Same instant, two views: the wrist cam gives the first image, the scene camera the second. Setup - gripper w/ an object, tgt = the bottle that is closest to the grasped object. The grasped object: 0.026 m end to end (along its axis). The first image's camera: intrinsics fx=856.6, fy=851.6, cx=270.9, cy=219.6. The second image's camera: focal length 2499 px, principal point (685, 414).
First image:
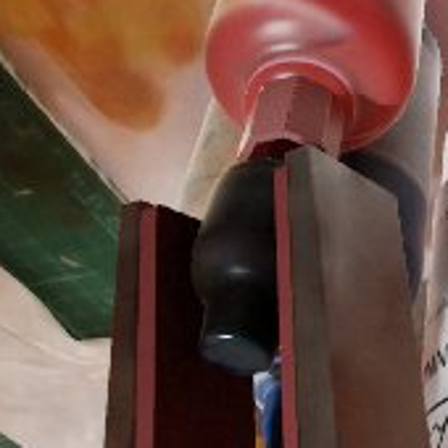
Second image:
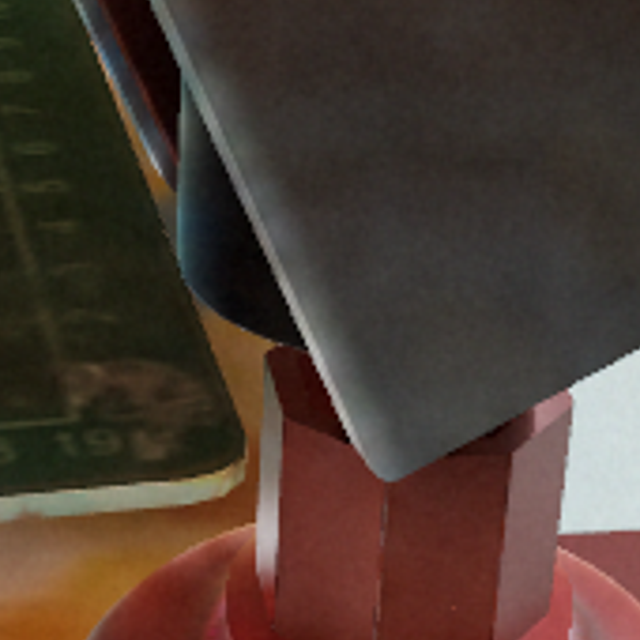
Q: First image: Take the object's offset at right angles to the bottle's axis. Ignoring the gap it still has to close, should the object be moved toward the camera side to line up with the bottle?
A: Yes
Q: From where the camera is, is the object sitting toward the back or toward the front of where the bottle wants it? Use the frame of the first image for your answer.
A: back
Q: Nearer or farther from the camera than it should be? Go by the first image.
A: farther
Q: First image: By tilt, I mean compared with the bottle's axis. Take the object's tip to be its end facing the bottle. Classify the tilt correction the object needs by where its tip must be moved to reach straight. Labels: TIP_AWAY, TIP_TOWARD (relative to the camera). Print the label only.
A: TIP_AWAY
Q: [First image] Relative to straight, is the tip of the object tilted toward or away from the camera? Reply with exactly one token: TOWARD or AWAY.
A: TOWARD
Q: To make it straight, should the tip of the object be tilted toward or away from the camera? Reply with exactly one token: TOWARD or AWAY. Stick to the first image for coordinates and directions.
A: AWAY
